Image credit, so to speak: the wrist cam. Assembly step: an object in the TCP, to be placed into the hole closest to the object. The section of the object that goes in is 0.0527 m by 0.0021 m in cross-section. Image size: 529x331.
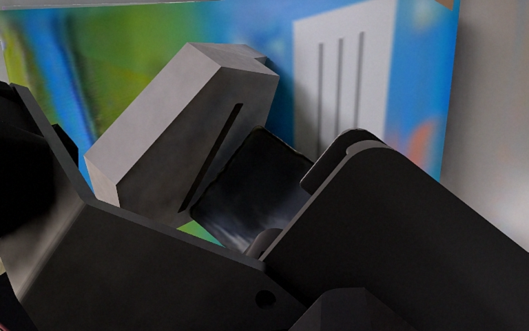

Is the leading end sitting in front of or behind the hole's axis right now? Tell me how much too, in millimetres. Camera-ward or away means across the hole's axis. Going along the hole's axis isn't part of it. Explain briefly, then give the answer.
Leading end at [219, 169], hole at [208, 161]
Gap along the axis ≈ 4.4 mm
Pushed straight in, it lands at [211, 163]
Its miss has a component of 3.6 px away from the viewer
Scale that way ≈ 0.88 px/mm
Offset = 3.6 / 0.88 = 4.1 mm
So: Behind, 4.1 mm
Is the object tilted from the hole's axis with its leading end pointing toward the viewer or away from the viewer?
Toward
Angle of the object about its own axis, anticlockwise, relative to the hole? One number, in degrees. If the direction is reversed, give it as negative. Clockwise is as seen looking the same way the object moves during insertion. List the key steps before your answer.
Across its leading end, its midline runs from [186, 212] to [254, 123]
Matched to the hole, that would run from [189, 208] to [253, 125]
So it's rolled about 9° clockwise
So: -9
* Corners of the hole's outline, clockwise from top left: [236, 103], [244, 103], [185, 209], [176, 213]
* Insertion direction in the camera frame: [-0.76, -0.59, 0.25]
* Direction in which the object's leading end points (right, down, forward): [-0.79, -0.60, -0.12]
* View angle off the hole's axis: 68°
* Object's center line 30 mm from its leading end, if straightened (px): [273, 214]
